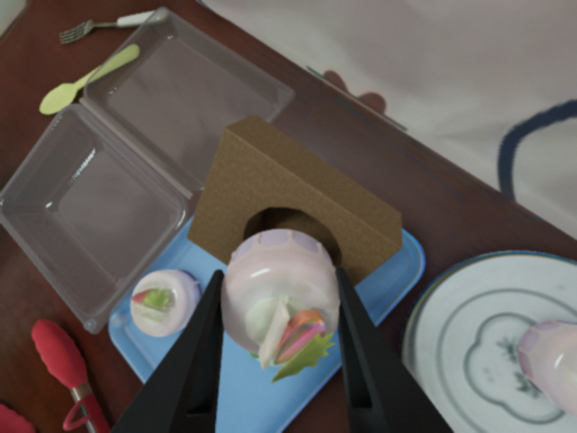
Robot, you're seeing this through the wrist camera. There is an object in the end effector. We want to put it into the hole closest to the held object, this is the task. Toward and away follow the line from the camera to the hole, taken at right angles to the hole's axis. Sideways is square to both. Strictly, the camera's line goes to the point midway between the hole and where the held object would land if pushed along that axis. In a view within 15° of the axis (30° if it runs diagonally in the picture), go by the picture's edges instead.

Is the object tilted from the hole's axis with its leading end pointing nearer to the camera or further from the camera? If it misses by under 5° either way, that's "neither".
further

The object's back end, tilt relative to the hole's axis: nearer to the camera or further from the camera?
nearer

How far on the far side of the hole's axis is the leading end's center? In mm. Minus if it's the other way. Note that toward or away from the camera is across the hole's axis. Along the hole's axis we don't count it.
7.5

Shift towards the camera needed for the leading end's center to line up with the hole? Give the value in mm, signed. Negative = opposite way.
7.5

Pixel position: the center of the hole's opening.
[289, 252]

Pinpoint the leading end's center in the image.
[281, 275]

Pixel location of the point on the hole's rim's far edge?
[273, 282]

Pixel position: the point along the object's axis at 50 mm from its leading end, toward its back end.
[280, 342]

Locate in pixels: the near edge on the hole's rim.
[309, 214]

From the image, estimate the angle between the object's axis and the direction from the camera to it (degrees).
36°

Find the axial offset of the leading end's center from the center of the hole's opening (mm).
14.4 mm

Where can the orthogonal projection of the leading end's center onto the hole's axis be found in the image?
[281, 266]
